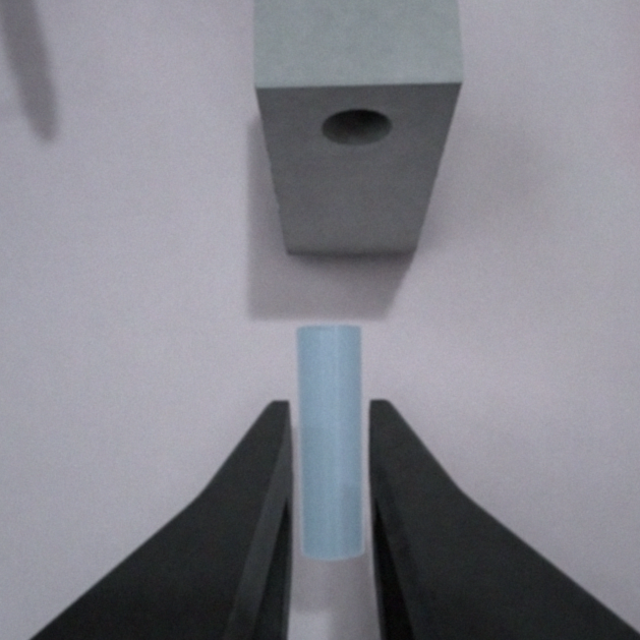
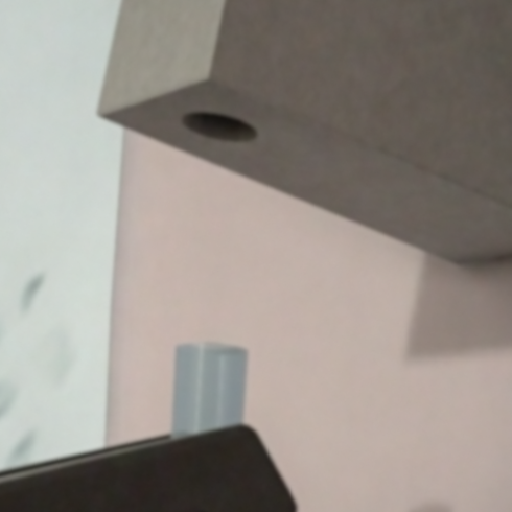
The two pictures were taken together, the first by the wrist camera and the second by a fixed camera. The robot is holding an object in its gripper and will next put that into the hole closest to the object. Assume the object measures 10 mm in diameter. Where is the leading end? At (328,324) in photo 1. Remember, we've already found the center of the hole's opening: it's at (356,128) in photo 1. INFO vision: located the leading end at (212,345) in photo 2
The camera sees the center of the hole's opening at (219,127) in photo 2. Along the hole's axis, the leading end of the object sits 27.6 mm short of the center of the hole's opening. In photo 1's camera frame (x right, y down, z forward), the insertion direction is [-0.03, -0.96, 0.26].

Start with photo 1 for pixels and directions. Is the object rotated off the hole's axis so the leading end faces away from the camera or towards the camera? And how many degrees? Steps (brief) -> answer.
If it were straight, the object would be seen about 75° from end-on
It's seen about 85° from end-on
Its rear end leans 85 - 75 = 10° away from the camera, so its leading end points towards the camera
Answer: towards, 10°
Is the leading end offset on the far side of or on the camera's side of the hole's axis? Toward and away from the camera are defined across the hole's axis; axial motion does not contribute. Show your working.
Photo 1: leading end at (328,324), hole at (356,128)
Photo 2: leading end at (212,345), hole at (219,127)
Let g be the gap along the axis, d the offset away from photo 1's camera, and s the offset to the right in photo 1
s ≈ -5.2 mm
In photo 1 it looks 28.3 mm out along the axis: 0.87 g + 0.5 d + 0.01 s = 28.3
In photo 2 it looks 5.2 mm across the axis (right is positive): 0.87 d + 0.49 s = 5.2
Solving: g = 27.5 mm, d = 8.9 mm
Answer: far side
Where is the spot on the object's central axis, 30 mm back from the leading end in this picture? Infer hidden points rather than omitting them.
(332,527)
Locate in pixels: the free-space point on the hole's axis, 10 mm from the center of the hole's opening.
(359,189)
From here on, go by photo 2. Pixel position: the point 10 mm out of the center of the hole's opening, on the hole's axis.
(204,196)
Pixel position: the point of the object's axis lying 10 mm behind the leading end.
(208,418)
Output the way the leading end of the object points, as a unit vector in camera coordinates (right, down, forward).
[0.06, -0.99, 0.16]
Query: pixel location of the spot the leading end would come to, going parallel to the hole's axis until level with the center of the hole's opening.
(251,155)
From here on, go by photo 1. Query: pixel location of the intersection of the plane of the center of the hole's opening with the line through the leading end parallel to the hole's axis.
(323,157)
